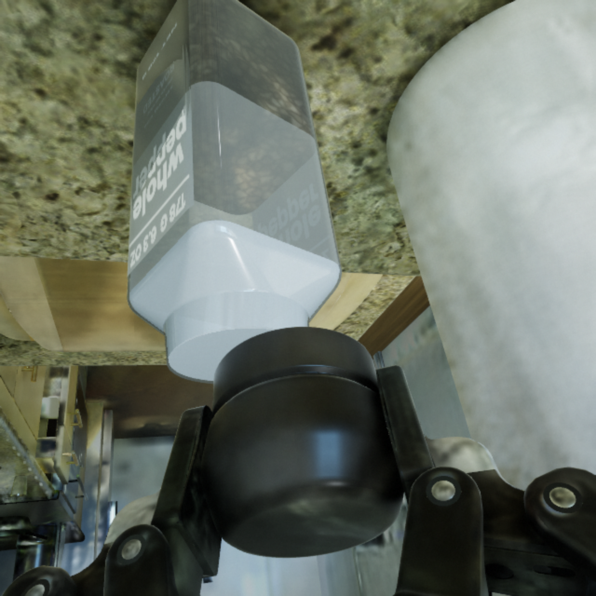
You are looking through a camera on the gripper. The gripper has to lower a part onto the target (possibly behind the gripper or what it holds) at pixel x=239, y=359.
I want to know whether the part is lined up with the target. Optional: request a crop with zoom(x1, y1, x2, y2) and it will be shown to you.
zoom(130, 226, 500, 596)
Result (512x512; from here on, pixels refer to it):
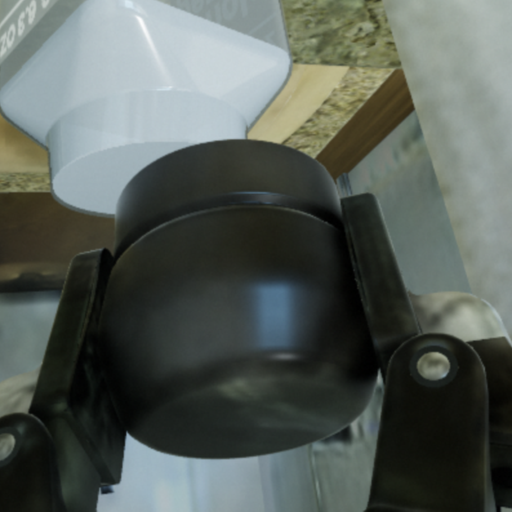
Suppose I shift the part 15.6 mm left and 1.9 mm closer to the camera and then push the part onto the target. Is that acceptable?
No. Tilt the part's tail end 15.1° farther from the camera, pivoting on its leading end. Then make that move, and push it straight on.
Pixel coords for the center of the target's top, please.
[151, 184]
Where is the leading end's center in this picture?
[227, 210]
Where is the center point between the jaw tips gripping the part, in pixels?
[233, 251]
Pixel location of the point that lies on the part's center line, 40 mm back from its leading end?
[249, 401]
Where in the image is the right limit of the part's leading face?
[337, 199]
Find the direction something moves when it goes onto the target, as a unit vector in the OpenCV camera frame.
[-0.13, -0.87, 0.48]
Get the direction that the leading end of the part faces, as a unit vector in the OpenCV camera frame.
[-0.10, -0.72, 0.69]
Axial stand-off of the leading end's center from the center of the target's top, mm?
6.9 mm
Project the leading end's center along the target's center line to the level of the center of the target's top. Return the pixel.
[223, 180]
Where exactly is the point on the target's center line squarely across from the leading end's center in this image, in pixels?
[153, 215]
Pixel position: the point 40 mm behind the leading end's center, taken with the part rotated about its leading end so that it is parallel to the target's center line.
[254, 414]
